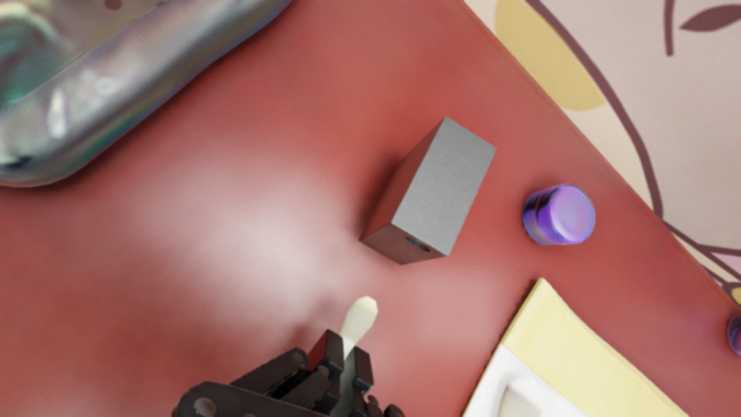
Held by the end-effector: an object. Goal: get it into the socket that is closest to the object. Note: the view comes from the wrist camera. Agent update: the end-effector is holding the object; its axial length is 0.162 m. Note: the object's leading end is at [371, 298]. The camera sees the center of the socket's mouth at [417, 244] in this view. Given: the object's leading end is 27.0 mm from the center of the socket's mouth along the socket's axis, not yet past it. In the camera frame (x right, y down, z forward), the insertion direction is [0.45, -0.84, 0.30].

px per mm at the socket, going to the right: 2.5
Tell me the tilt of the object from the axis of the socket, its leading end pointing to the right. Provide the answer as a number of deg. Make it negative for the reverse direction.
+5
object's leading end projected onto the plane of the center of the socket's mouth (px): [401, 239]
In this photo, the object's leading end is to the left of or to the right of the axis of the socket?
left
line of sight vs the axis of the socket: 74 degrees
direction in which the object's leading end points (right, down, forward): [0.52, -0.83, 0.18]
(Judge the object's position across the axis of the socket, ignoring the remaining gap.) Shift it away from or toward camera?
Toward
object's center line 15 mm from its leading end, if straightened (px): [354, 334]
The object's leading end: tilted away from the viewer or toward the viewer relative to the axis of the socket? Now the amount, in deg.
6 degrees toward
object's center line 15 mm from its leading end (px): [351, 332]
